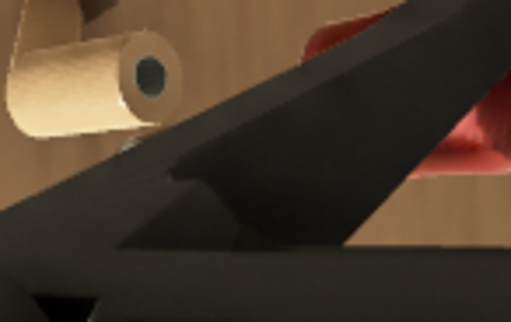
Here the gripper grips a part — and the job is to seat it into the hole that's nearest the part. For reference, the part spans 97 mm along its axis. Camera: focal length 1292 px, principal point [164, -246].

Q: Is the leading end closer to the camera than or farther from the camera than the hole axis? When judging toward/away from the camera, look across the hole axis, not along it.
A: closer
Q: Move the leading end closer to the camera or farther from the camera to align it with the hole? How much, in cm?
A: 0.86 cm farther
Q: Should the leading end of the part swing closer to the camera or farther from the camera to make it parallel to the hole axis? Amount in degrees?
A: Can't tell exactly from this view: somewhere between 20 deg closer and 13 deg farther. I'd look again from closer, or from another side.
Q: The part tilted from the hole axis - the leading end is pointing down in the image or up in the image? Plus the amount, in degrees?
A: Unclear from this view: somewhere between 7 deg up and 25 deg down. I'd look again from closer, or from another side.
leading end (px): [115, 160]
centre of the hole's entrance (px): [151, 77]
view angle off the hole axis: 44 deg
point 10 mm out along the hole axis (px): [203, 69]
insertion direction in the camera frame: [-0.69, 0.27, 0.67]
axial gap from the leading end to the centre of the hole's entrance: 0.08 cm
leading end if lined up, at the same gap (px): [155, 76]
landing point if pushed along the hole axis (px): [111, 160]
